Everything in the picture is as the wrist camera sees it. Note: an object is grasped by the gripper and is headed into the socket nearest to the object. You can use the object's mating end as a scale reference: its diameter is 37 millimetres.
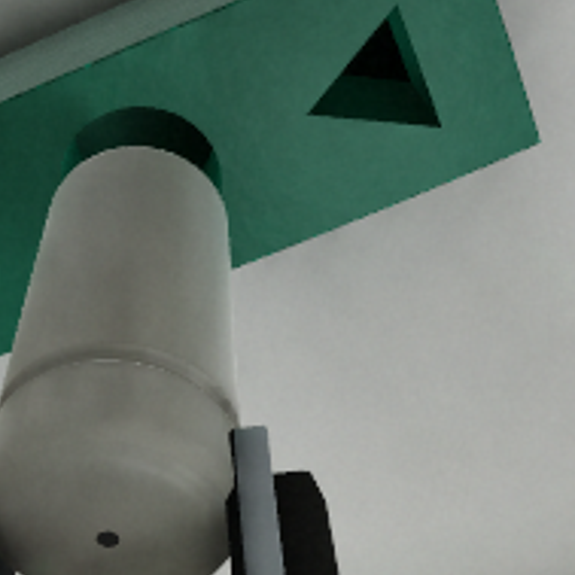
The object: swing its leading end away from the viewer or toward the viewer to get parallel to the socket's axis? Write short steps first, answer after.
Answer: If it were straight, the object would be seen about 28° from end-on
It's seen about 30° from end-on
Its tail end leans 30 - 28 = 2° away from the viewer, so its leading end points toward the viewer
Final answer: Away
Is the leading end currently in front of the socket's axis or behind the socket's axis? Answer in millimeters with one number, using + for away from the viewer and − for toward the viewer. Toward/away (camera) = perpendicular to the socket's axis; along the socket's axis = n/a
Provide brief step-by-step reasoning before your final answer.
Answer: Leading end at [138, 222], socket at [140, 182]
Gap along the axis ≈ 32.6 mm
Pushed straight in, it lands at [143, 158]
Its miss has a component of 23.5 px toward the viewer
Scale that way ≈ 3.78 px/mm
Offset = 23.5 / 3.78 = 6.2 mm
Final answer: -6.2
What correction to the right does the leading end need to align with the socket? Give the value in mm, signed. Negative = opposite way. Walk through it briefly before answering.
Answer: Leading end at [138, 222], socket at [140, 182]
Gap along the axis ≈ 32.6 mm
Pushed straight in, it lands at [143, 158]
Its miss has a component of 1.0 px to the right
Scale that way ≈ 4.15 px/mm
Offset = 1.0 / 4.15 = 0.2 mm
Final answer: -0.2
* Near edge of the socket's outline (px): [147, 106]
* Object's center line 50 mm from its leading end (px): [123, 372]
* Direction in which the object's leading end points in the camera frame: [-0.03, -0.38, 0.92]
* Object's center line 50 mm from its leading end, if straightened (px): [128, 363]
